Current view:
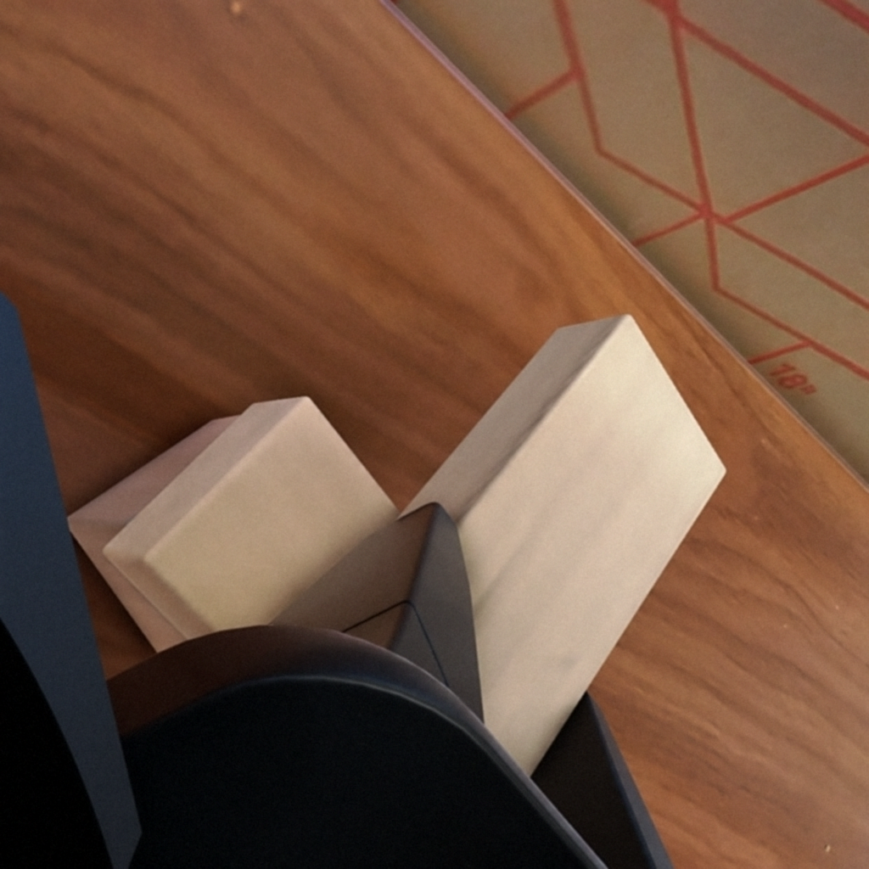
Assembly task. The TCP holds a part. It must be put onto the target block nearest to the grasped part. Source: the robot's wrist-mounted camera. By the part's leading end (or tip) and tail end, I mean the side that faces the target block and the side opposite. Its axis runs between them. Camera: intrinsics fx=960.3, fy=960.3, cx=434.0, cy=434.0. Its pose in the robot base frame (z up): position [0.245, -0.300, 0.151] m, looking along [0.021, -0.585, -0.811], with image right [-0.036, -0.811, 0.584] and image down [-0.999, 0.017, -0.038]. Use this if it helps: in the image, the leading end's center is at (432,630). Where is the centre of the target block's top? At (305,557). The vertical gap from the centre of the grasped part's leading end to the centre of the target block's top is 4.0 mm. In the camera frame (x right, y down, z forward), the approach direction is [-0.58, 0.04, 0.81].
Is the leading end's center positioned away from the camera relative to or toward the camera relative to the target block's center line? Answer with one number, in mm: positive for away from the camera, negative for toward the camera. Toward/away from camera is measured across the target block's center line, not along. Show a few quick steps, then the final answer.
Leading end at (432,630), target block at (305,557)
Gap along the axis ≈ 4.0 mm
Pushed straight on, it lands at (414,626)
Its miss has a component of 120.6 px away from the camera
Scale that way ≈ 6.65 px/mm
Offset = 120.6 / 6.65 = 18.1 mm
Answer: +18.1
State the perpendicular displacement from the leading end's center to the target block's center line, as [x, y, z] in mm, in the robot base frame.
[10.5, 15.9, 0.0]
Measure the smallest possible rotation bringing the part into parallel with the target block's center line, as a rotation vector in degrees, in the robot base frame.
[0, 0, 0]
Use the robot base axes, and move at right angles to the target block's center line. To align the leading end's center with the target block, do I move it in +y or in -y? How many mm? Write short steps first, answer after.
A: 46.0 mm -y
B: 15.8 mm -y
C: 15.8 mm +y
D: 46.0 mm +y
Move down in the image ≈ -5.9 mm, along [-0.96, 0.26, 0.00]
Move away from the camera ≈ -18.1 mm, along [-0.26, -0.96, 0.00]
y: -5.9 × 0.26 + -18.1 × -0.96 = 15.8 mm
Answer: C
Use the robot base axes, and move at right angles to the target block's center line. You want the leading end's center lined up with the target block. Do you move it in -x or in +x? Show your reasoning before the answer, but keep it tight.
Move down in the image ≈ -5.9 mm, along [-0.96, 0.26, 0.00]
Move away from the camera ≈ -18.1 mm, along [-0.26, -0.96, 0.00]
x: -5.9 × -0.96 + -18.1 × -0.26 = 10.4 mm
Answer: +x
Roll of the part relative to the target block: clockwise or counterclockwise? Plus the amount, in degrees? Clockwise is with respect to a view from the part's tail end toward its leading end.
1° counterclockwise
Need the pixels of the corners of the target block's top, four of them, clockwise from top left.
(137,558), (310,390), (441,557), (299,729)
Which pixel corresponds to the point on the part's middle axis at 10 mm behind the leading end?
(481,640)
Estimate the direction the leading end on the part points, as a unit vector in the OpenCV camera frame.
[-0.59, 0.04, 0.81]
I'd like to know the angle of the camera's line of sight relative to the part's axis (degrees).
37
